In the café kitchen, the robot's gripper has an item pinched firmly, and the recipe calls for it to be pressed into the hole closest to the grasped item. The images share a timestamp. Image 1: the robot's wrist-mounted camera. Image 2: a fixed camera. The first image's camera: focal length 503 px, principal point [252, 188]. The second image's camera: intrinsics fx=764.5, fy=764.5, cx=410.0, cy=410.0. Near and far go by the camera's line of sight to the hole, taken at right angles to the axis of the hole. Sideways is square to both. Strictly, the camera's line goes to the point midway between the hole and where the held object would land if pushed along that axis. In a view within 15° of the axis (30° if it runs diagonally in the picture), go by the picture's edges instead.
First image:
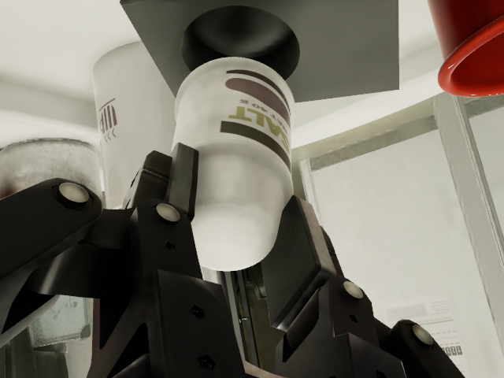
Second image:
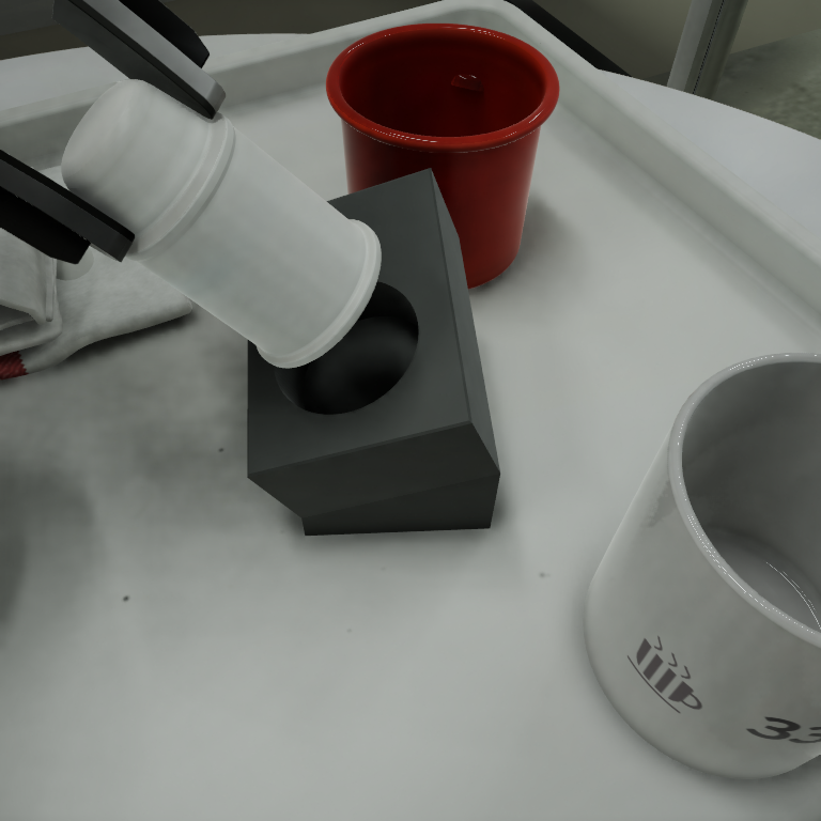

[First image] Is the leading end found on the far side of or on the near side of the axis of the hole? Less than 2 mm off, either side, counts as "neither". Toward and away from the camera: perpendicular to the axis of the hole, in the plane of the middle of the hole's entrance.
Far side
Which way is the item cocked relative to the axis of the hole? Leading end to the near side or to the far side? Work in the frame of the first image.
Far side
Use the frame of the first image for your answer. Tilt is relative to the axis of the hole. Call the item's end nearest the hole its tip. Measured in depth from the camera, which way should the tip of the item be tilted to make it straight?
Toward the camera
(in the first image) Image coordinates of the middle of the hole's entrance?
[240, 53]
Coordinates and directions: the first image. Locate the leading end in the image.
[235, 112]
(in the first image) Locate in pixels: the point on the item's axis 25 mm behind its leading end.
[232, 150]
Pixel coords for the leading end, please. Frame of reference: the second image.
[318, 294]
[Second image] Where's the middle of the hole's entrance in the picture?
[344, 344]
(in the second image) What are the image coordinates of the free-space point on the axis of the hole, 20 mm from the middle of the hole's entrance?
[317, 308]
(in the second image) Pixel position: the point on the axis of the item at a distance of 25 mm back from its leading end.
[249, 242]
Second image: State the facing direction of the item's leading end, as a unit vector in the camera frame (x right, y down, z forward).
[0.62, 0.43, 0.66]
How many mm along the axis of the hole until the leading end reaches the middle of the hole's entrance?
27.0 mm
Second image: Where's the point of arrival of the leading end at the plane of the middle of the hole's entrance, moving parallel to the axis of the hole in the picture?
[354, 345]
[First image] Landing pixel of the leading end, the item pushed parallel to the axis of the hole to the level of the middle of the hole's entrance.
[239, 60]
